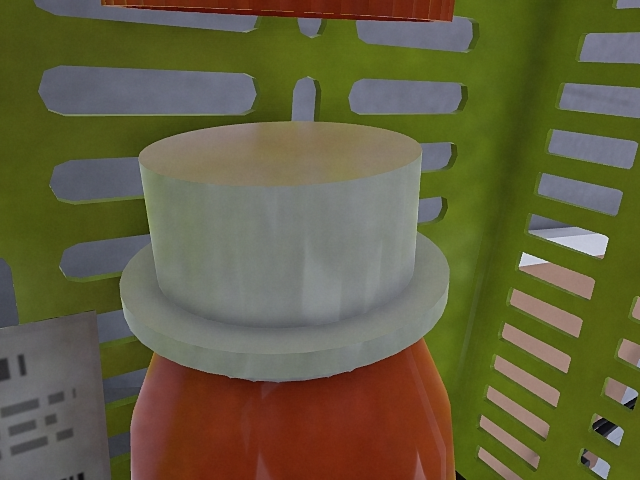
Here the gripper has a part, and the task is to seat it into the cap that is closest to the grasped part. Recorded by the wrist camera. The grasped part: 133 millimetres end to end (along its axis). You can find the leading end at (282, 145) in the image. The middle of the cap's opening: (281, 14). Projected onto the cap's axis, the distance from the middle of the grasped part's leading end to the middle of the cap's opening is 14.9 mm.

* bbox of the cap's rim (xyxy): [120, 6, 433, 21]
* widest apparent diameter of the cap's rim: 313 px
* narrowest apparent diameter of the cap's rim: 6 px
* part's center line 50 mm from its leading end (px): (295, 450)
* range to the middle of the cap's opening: 6.6 cm
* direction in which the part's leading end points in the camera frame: [-0.01, -0.92, -0.39]
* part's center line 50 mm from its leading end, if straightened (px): (278, 450)
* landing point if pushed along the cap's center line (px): (284, 14)
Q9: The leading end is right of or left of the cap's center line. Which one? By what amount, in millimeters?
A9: right, 0.3 mm
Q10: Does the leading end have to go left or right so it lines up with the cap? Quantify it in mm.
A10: left, 0.3 mm
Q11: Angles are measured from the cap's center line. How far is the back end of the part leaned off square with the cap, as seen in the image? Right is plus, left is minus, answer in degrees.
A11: 3°
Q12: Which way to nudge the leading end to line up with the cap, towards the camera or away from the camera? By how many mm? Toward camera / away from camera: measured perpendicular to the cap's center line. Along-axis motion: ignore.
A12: Can't tell exactly from this view: somewhere between 19.0 mm towards and 11.0 mm away. A closer look or another angle would help.
